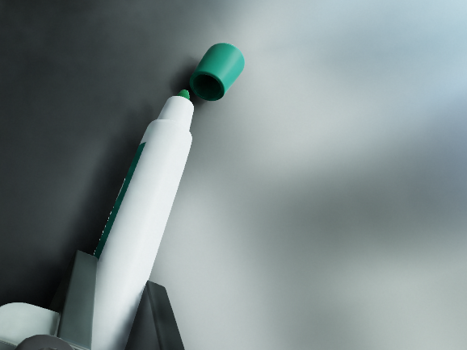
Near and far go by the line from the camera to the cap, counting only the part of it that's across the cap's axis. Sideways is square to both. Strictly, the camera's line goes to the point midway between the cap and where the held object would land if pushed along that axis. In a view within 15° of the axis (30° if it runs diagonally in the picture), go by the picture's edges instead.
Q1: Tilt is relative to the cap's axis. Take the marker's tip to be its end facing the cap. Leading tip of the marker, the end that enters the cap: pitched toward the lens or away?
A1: Toward the lens
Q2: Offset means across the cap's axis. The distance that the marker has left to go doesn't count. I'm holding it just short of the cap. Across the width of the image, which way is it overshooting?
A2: To the left.
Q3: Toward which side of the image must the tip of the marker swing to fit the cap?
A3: Right
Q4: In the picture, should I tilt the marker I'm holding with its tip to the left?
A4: No
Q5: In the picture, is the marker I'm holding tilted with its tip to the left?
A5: Yes
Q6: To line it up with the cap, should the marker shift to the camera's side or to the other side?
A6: the other side
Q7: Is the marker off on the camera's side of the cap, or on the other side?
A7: the camera's side
